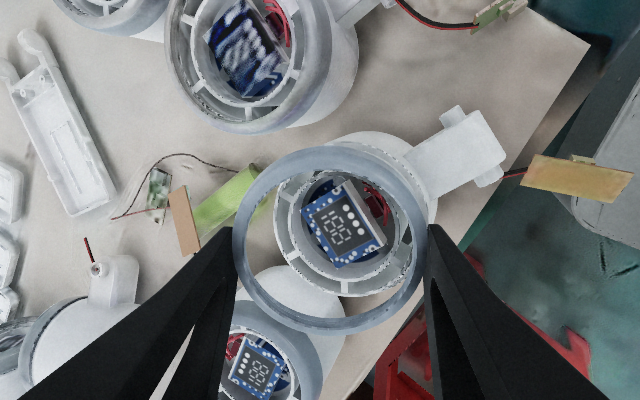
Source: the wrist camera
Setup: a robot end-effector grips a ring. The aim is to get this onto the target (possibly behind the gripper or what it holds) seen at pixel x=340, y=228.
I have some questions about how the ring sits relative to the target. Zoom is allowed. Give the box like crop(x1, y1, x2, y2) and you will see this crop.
crop(190, 100, 460, 370)
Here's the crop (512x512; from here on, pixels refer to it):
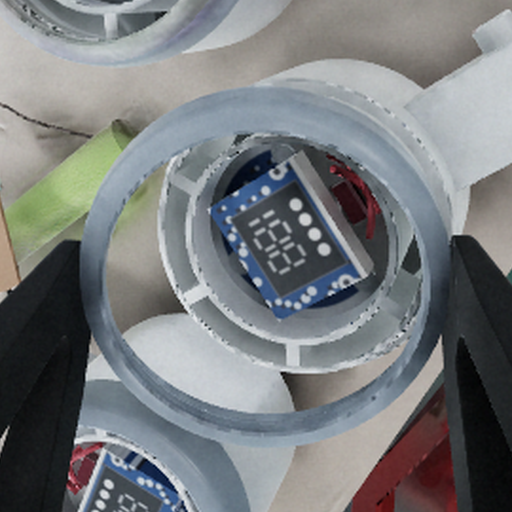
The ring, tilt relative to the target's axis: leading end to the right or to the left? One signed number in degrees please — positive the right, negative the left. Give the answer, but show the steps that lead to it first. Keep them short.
Leading end at (264, 264)
10 mm back along its center line: (262, 288)
If it were straight, that would be at (244, 285)
The difference has a component of 17.3 px to the right
At about 6.16 px/mm, that's 17.3 / 6.16 = 2.8 mm
Its back end leans asin(2.8 / 10) = 16° that way, so its leading end points to the left
Answer: -16
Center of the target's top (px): (285, 244)
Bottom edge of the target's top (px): (283, 374)
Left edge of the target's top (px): (156, 229)
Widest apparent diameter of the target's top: 288 px
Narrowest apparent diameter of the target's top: 259 px
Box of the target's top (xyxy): [157, 102, 432, 375]
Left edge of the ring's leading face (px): (88, 261)
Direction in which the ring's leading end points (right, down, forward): [0.06, -0.28, 0.96]
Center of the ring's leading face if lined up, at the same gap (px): (267, 264)
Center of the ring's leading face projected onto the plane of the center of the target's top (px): (283, 244)
